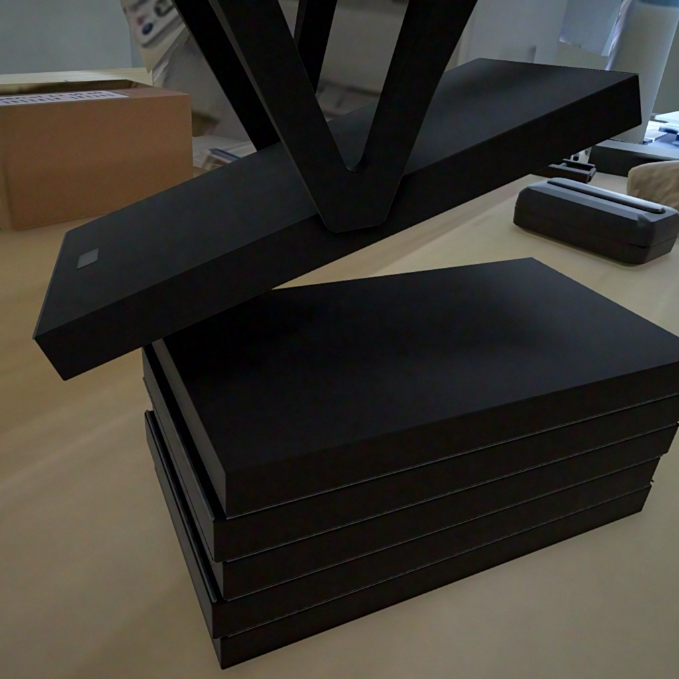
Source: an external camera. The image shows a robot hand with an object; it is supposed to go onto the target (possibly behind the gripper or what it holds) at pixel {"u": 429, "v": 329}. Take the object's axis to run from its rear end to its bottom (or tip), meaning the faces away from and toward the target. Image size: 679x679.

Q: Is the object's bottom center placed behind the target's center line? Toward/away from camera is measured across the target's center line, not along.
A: Yes
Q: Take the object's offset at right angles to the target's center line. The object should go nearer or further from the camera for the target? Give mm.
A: Nearer, 8.6 mm.
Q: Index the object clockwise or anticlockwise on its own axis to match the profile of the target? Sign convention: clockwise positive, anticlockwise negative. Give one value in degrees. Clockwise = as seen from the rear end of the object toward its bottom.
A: -8.8
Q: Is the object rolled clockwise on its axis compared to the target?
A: Yes
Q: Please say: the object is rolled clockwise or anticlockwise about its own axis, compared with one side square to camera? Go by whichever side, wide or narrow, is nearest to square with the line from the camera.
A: Anticlockwise
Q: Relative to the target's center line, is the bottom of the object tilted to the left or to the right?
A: Right
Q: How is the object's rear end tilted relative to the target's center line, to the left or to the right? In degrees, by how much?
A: Left, 22.4 degrees
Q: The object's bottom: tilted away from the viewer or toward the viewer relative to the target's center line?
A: Away
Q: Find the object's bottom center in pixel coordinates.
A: [322, 205]
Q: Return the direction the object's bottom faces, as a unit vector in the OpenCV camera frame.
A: [0.32, 0.80, 0.51]
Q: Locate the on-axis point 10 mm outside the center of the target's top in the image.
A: [434, 301]
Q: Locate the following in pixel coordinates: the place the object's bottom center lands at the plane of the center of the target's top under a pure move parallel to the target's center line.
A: [315, 304]
